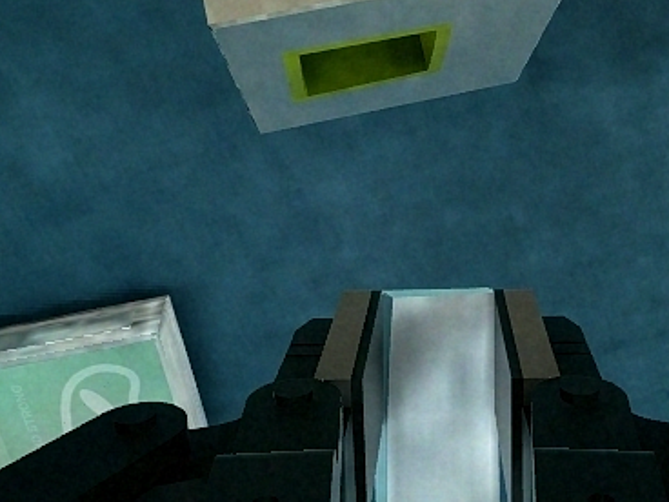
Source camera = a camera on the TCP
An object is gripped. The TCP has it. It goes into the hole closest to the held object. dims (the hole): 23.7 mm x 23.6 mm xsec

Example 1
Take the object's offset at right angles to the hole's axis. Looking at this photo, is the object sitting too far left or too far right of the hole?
It's sitting too far right.
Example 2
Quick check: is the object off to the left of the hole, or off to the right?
It's off to the right.
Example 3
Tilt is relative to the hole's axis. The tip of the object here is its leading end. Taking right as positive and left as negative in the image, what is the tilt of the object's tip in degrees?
11°
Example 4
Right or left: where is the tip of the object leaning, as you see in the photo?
right
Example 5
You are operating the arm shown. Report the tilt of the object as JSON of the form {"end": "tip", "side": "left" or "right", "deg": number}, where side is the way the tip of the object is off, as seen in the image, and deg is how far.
{"end": "tip", "side": "right", "deg": 11}
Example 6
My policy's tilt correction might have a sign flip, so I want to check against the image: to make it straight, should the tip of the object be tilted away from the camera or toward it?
The tip should be tilted away from the camera.
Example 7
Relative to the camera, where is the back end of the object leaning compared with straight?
Away from the camera
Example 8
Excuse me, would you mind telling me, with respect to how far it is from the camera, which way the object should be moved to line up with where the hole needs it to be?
Nearer the camera
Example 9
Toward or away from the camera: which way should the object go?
Toward the camera
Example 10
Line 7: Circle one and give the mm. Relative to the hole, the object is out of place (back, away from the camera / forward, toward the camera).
Back, away from the camera, 9.6 mm
